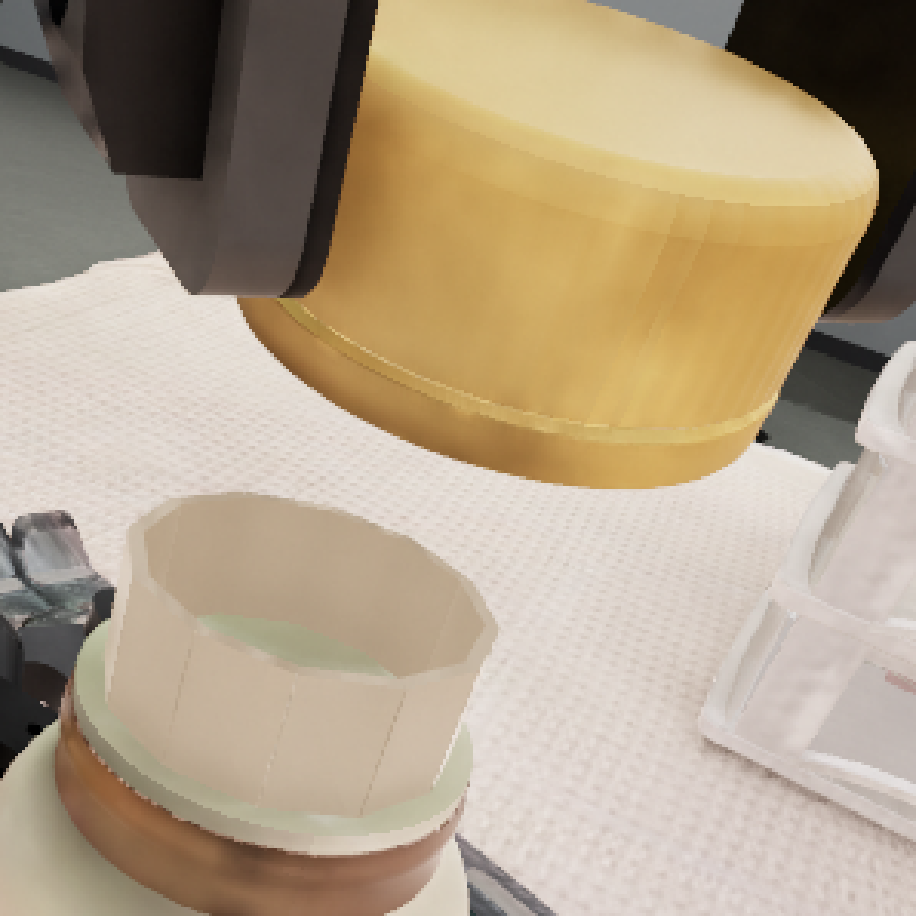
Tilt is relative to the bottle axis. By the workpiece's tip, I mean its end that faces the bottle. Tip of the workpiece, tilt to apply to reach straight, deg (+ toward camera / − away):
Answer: 11°
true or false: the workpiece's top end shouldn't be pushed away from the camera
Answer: false
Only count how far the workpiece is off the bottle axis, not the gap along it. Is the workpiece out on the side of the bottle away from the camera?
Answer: No
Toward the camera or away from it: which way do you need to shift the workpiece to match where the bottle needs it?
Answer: Away
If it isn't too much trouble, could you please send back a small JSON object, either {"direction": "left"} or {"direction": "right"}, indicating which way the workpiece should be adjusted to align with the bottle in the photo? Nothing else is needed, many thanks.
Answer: {"direction": "left"}
